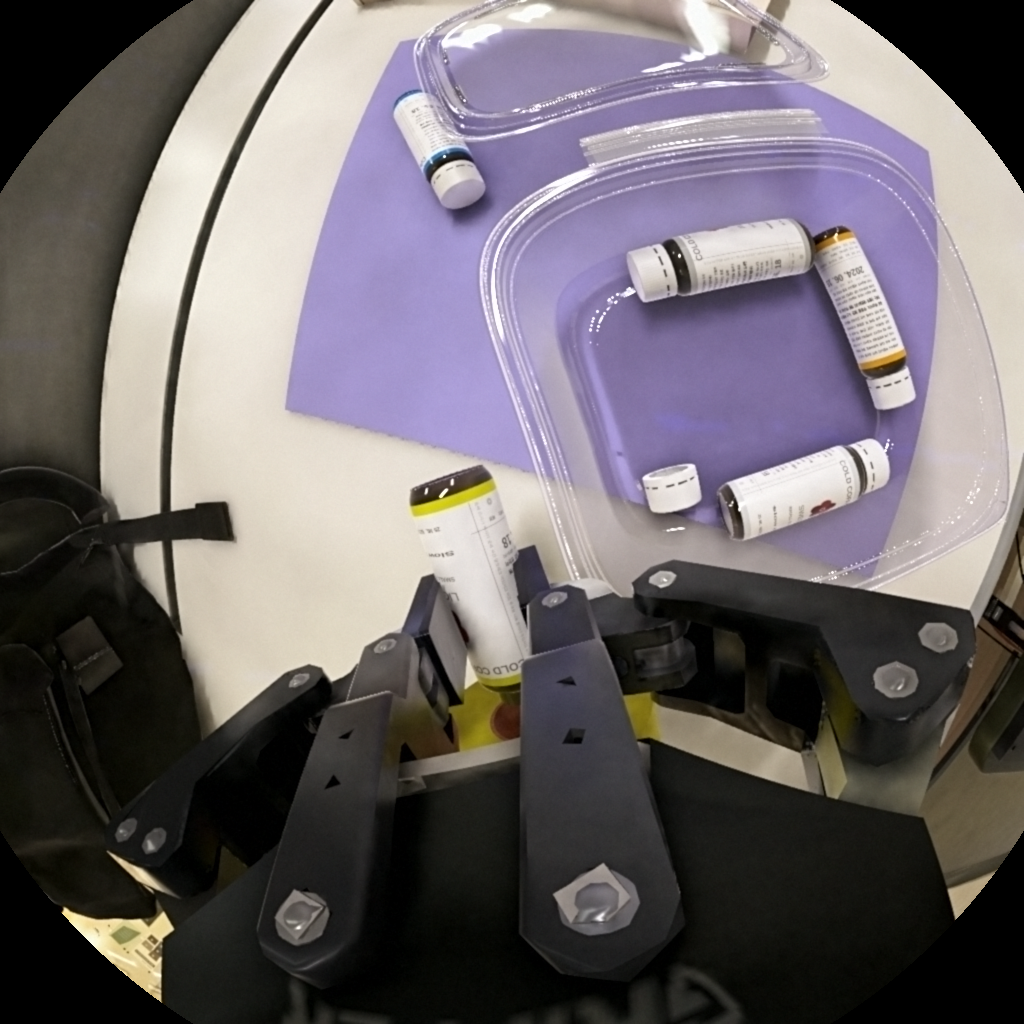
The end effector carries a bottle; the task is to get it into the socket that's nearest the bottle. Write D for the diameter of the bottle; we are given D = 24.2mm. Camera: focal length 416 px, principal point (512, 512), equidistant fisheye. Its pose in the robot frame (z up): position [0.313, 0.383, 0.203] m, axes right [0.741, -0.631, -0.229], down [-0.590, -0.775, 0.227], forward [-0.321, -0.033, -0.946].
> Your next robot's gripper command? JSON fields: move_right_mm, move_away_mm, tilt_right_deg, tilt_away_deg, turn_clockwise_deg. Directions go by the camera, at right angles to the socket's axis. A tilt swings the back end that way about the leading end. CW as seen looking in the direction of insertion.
{"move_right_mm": 1.8, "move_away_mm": 0.2, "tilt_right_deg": 1, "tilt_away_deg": 2, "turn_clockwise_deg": 0}

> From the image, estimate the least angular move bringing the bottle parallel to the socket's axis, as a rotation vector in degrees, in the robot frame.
[-2, 1, 0]

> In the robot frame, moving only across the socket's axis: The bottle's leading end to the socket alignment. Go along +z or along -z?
-z

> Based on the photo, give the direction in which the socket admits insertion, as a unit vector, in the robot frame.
[-0.39, -0.92, 0.00]

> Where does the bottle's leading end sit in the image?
(523, 689)

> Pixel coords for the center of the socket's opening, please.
(536, 710)

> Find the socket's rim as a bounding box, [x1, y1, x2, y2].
[493, 683, 581, 740]

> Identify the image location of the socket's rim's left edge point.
(493, 724)

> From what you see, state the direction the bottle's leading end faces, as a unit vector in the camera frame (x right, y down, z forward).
[0.30, 0.94, 0.18]

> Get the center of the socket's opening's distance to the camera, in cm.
14.1 cm

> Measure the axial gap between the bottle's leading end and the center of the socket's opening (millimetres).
10.0 mm

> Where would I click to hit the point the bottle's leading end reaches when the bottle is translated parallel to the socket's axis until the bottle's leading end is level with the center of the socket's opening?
(531, 712)

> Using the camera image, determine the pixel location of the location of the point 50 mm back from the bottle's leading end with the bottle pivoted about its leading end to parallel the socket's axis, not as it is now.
(471, 544)
